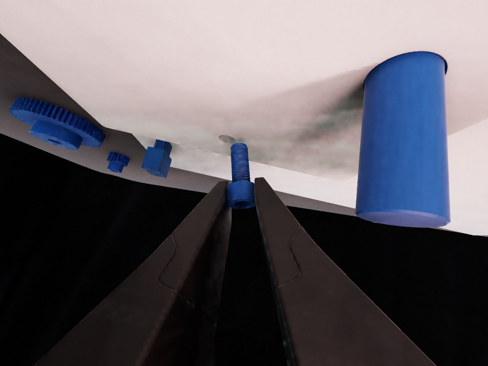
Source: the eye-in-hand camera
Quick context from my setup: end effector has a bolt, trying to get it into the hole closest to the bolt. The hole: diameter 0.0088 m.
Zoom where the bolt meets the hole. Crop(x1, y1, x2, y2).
crop(190, 100, 290, 200)
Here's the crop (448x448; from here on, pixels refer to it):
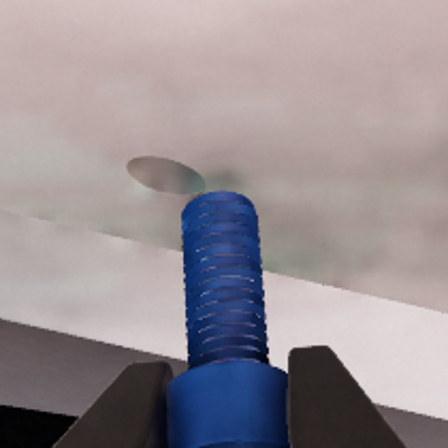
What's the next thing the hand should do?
Swing the bolt's tail end 13° left and 14° away from the camera, pivoting on its leading end. Shift the bolt 6.6 mm left and 7.2 mm away from the camera. Then push it straight in.
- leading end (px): (219, 214)
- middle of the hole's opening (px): (165, 177)
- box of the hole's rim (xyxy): [127, 157, 203, 196]
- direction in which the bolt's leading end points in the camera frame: [-0.06, -0.90, 0.43]
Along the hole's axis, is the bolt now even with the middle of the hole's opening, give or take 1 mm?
no
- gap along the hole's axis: 5.8 mm
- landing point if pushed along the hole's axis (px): (230, 164)
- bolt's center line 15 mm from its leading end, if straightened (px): (188, 347)
